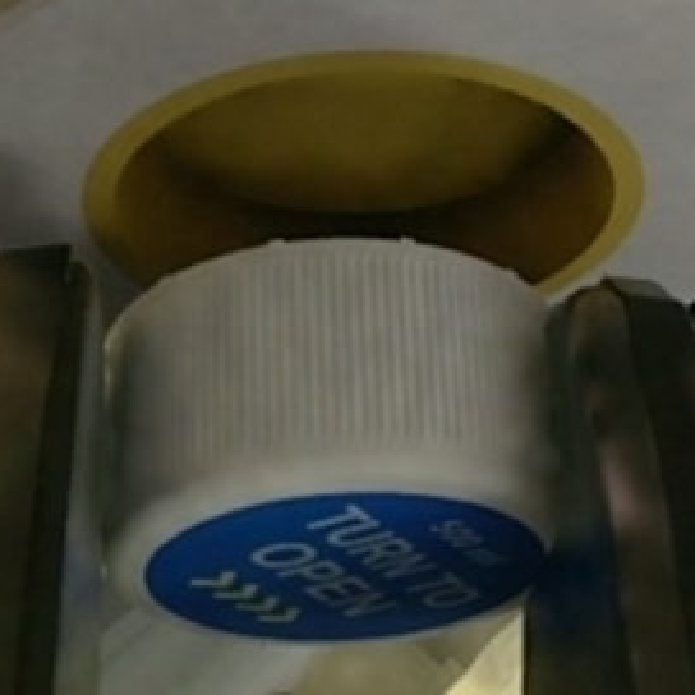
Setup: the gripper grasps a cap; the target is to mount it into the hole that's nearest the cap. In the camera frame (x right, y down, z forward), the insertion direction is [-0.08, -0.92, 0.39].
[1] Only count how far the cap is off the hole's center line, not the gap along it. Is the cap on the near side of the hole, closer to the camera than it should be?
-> No
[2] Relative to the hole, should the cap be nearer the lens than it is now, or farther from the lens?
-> Nearer
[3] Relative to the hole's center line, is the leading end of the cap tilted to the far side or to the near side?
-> far side
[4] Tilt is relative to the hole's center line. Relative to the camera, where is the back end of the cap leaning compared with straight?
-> Toward the camera
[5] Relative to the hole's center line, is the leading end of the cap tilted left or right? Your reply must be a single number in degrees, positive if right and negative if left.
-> 0
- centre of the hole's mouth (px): x=368, y=213
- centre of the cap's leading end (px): x=337, y=358
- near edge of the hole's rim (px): x=364, y=69
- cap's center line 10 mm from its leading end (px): x=344, y=496
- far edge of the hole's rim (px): x=370, y=323
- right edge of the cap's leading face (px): x=563, y=348
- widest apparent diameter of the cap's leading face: 461 px
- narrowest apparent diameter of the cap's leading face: 223 px
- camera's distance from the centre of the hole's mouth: 10.8 cm
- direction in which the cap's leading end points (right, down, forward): [-0.09, -0.89, 0.45]
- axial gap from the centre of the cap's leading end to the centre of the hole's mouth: 6.0 mm
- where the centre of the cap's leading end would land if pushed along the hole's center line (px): x=334, y=278
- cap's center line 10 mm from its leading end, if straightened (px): x=343, y=500
